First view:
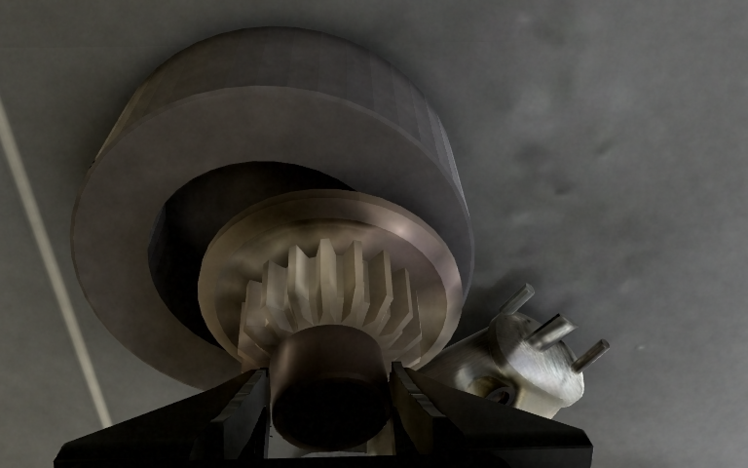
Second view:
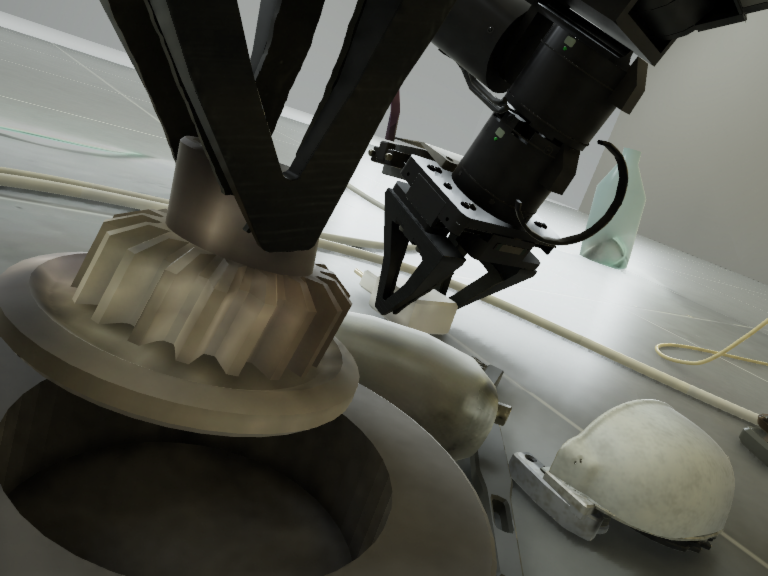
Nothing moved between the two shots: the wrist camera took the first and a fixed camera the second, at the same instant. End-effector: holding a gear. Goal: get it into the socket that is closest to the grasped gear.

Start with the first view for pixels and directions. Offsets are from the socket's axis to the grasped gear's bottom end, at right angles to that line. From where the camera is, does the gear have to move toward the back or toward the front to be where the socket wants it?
back
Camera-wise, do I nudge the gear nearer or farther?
farther
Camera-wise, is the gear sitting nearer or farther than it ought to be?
nearer
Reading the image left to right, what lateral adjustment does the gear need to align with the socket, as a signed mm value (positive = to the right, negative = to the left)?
-17.9 mm
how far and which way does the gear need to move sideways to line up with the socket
17.9 mm left
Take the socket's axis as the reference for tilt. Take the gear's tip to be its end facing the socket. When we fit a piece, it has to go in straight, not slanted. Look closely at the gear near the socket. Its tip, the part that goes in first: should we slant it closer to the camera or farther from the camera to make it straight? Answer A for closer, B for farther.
B
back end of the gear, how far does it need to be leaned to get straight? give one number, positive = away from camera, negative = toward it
-3.5°
